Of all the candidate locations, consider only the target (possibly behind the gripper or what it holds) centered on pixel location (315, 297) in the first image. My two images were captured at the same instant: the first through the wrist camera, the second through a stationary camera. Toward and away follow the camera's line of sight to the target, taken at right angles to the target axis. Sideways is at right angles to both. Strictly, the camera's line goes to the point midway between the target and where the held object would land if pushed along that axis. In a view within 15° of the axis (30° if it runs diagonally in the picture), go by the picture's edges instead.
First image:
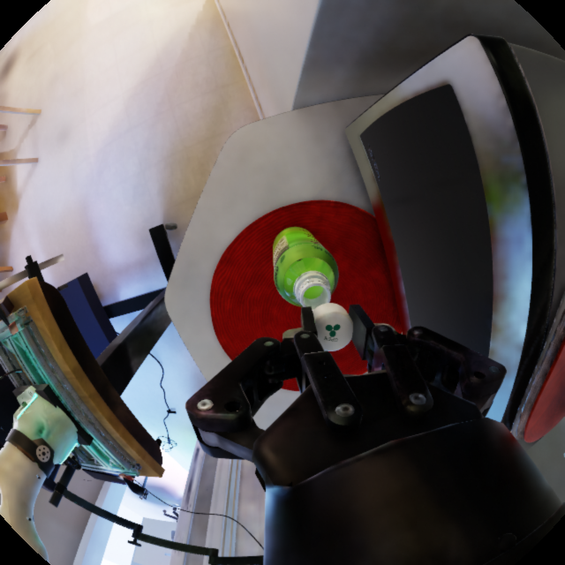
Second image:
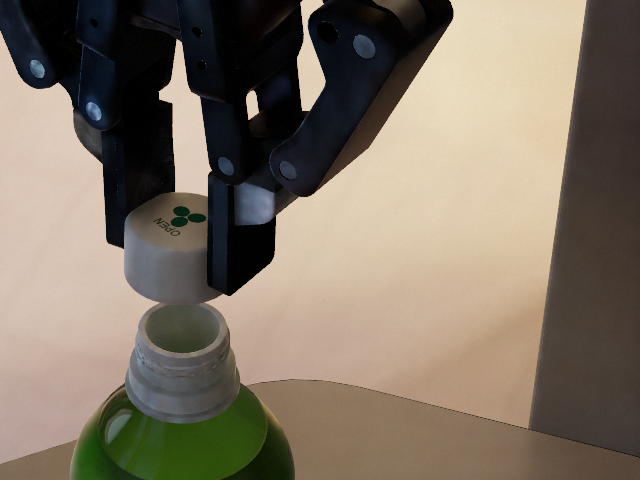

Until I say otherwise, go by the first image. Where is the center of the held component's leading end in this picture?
(328, 322)
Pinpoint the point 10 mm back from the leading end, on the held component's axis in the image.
(330, 327)
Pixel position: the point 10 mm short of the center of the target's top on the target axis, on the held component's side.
(317, 303)
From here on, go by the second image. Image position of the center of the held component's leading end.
(180, 274)
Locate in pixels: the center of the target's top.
(182, 327)
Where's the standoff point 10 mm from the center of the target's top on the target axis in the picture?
(182, 300)
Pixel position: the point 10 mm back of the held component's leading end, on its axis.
(180, 243)
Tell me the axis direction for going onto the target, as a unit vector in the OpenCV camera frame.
[-0.04, 0.77, 0.64]
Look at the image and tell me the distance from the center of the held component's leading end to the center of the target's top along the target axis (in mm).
27.2
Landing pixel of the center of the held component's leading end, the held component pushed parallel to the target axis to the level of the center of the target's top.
(180, 349)
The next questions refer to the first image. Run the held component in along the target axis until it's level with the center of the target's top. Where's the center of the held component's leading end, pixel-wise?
(321, 306)
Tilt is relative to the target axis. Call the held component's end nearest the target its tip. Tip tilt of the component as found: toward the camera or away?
As found, the tip is tilted 6° away from the camera.
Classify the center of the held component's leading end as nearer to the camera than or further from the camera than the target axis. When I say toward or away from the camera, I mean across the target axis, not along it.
Further
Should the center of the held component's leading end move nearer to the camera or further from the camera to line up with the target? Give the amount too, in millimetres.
9.0 mm nearer
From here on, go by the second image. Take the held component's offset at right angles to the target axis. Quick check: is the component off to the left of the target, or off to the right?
It's off to the left.
